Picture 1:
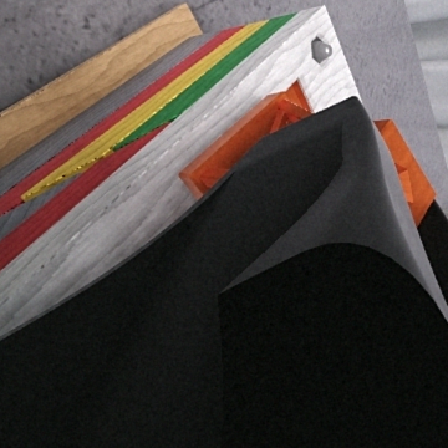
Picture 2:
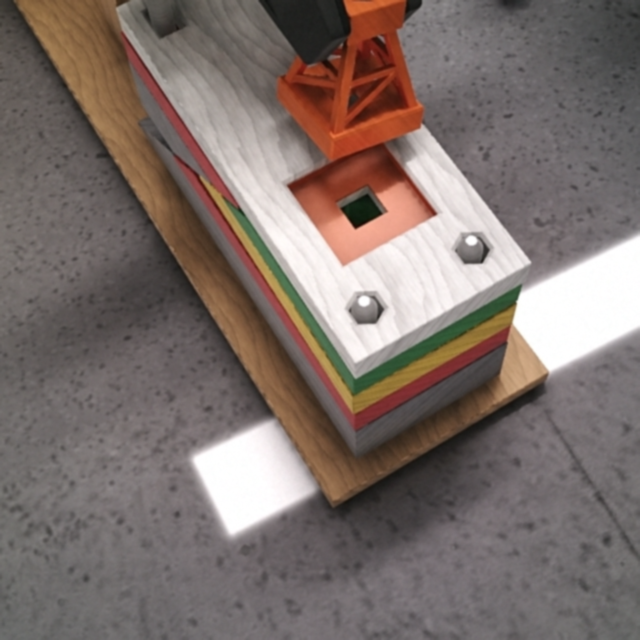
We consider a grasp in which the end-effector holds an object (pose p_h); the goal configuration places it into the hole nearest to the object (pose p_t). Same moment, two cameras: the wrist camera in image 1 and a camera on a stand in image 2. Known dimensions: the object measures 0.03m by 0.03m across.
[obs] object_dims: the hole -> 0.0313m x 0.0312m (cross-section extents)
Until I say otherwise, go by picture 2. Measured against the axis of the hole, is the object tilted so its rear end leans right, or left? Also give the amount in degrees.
6° right
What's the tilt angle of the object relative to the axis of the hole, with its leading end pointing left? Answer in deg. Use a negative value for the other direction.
6
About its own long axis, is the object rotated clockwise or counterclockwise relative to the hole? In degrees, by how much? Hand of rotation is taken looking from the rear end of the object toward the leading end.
0°
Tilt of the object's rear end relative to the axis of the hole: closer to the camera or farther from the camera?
Farther
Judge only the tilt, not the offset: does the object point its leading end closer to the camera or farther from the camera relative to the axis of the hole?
Closer
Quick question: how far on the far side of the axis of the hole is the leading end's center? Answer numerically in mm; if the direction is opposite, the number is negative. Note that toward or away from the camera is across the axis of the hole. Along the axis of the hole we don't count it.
22.8
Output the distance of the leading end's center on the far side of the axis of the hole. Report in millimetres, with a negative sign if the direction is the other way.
22.8
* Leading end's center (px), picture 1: [260, 178]
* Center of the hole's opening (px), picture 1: [295, 147]
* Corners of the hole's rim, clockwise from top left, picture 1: [301, 74], [335, 152], [288, 225], [240, 140]
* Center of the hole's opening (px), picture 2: [361, 197]
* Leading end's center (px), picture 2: [348, 114]
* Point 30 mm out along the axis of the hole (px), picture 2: [360, 136]
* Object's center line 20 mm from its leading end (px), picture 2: [354, 56]
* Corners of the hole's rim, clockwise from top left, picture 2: [283, 182], [379, 131], [441, 212], [342, 267]
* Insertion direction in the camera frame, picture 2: [0.04, 0.43, 0.90]
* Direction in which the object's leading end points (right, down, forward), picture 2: [-0.06, 0.64, 0.76]
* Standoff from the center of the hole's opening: 7.4 mm
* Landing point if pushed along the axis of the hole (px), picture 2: [348, 129]
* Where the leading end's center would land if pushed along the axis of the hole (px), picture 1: [240, 175]
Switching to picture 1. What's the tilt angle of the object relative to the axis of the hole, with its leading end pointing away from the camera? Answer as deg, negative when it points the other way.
16
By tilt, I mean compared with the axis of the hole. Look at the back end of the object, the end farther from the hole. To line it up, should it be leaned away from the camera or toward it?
Away
